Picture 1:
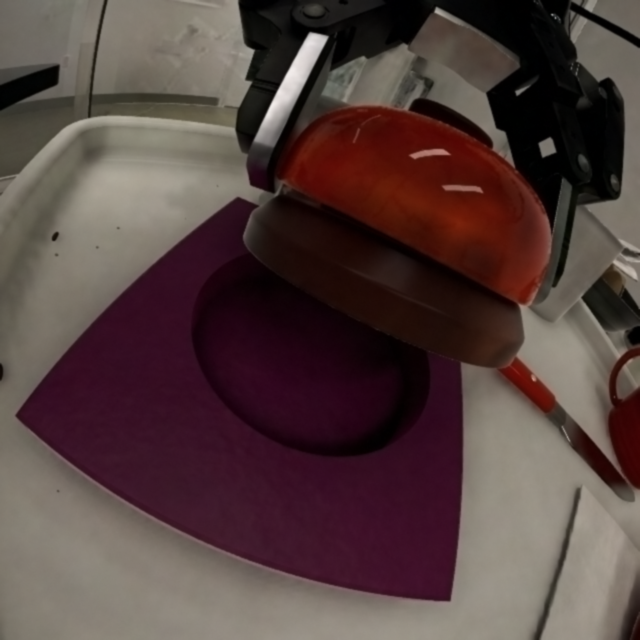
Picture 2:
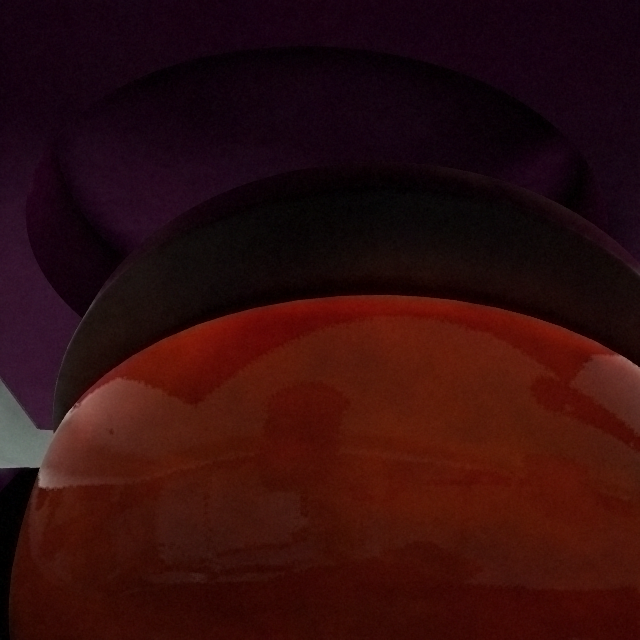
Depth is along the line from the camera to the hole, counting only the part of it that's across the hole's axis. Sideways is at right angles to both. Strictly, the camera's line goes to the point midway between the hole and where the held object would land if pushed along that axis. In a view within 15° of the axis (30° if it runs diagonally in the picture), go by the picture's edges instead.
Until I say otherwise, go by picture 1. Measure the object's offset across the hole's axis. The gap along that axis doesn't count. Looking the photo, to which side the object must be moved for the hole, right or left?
Left

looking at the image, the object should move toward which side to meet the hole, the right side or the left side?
the left side

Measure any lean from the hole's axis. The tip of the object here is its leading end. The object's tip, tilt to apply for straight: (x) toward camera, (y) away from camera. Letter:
y
